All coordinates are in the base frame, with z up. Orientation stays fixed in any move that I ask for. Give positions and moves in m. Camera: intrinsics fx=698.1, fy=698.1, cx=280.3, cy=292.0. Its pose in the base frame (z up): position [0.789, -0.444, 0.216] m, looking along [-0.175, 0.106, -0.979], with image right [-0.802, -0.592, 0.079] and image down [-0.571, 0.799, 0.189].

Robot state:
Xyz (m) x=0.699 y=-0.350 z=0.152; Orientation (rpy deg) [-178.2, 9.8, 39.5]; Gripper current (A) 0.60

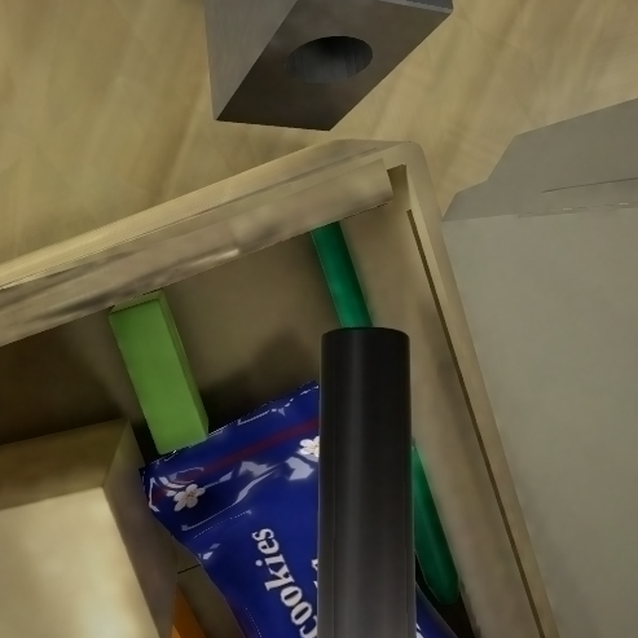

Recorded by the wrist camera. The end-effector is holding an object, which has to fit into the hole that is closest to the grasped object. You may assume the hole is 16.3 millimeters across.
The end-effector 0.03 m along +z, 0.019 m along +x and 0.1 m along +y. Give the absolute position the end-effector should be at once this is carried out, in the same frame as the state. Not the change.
x=0.718 y=-0.250 z=0.182
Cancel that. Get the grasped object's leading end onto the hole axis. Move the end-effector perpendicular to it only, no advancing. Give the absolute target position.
x=0.698 y=-0.349 z=0.150
